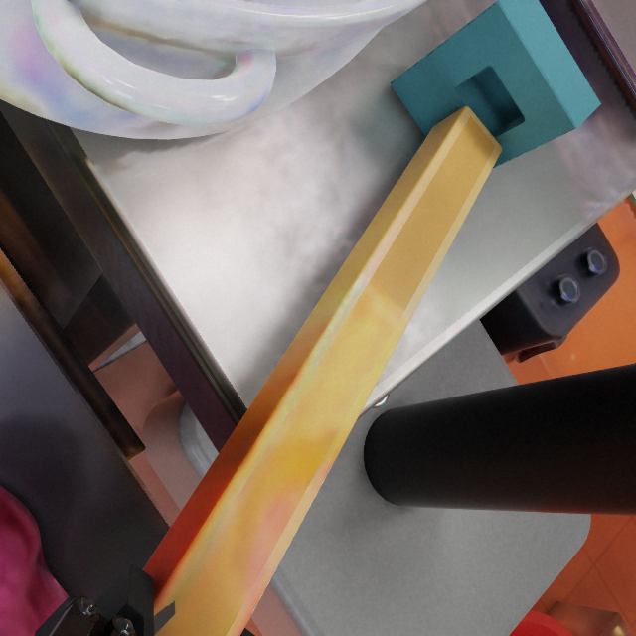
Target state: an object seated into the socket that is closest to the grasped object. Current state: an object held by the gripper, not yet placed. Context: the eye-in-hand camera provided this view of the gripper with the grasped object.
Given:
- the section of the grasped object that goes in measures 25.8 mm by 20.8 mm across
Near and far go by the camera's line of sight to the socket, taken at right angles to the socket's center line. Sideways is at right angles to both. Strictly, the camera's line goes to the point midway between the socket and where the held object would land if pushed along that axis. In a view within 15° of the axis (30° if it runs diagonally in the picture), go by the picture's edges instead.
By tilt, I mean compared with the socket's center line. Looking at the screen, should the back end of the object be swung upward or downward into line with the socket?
upward
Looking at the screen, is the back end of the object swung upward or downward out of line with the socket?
downward
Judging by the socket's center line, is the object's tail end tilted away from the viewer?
no
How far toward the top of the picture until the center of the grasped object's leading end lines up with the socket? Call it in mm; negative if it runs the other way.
4.3
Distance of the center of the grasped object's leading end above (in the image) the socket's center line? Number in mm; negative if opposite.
-4.3
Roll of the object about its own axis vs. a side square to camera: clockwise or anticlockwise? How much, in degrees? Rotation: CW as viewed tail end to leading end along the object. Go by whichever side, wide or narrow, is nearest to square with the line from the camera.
clockwise, 24°
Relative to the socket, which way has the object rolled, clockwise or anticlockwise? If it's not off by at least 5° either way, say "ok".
ok
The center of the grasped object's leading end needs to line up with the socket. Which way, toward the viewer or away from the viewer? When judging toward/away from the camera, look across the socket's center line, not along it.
toward
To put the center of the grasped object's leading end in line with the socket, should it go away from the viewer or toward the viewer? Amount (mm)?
toward, 16.9 mm
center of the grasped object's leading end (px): [468, 136]
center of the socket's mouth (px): [489, 104]
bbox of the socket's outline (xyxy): [454, 64, 526, 141]
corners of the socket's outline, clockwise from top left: [454, 88], [490, 64], [526, 121], [488, 141]
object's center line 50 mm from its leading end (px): [426, 207]
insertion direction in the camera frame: [0.64, -0.60, 0.48]
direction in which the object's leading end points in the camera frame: [0.45, -0.70, 0.55]
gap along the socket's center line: 3.2 mm
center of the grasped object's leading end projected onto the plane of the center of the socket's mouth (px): [472, 132]
